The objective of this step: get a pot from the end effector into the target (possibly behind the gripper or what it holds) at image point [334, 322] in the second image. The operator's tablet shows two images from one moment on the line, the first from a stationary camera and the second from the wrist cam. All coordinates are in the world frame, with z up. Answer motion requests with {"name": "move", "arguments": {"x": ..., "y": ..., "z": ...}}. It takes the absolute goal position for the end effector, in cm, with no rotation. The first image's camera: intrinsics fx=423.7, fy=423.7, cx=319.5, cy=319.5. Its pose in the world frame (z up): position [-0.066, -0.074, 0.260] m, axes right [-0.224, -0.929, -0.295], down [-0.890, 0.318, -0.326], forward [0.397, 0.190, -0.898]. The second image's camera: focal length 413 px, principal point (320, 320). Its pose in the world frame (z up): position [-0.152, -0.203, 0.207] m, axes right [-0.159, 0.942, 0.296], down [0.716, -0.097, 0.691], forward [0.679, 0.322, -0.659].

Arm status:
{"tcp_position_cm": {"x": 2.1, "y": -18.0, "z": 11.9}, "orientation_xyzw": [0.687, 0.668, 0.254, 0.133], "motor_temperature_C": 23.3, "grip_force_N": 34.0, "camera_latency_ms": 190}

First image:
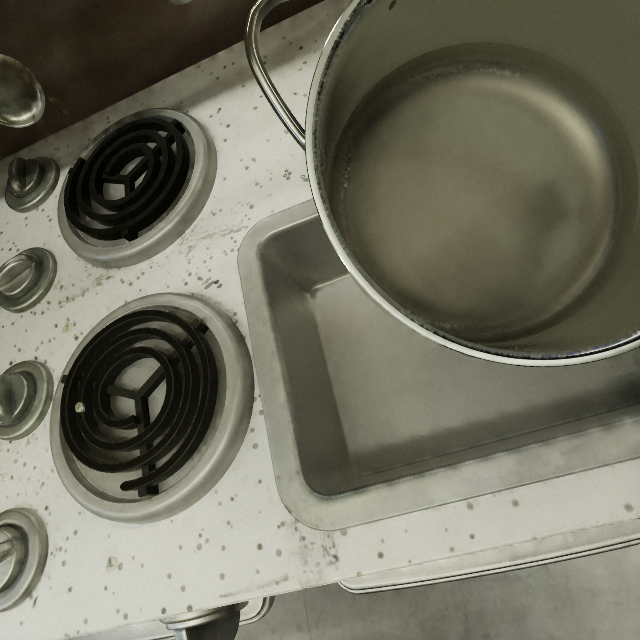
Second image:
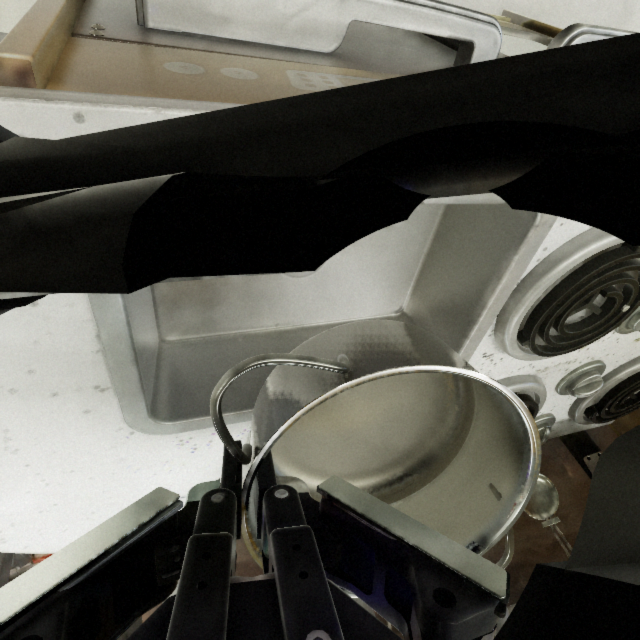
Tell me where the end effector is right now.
{"x": 2.1, "y": -18.0, "z": 11.9}
